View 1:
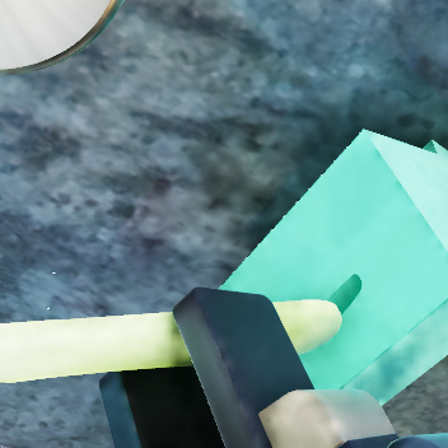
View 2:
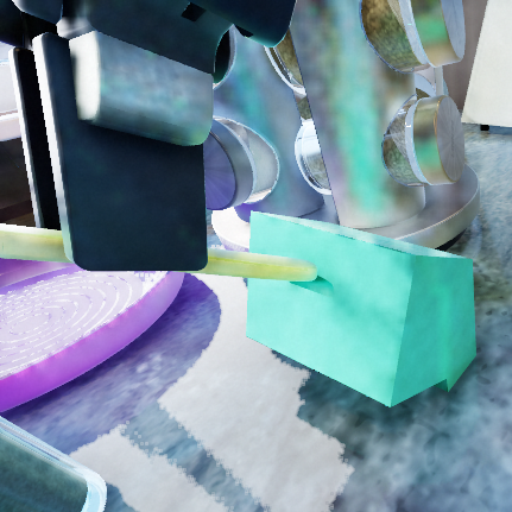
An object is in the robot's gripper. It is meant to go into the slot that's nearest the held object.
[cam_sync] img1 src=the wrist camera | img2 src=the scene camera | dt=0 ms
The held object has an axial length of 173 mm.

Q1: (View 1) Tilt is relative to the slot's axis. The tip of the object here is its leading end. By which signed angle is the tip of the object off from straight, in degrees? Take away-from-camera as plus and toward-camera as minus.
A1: +3.9°
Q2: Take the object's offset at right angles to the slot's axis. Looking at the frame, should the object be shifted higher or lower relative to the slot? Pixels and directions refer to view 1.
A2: Higher
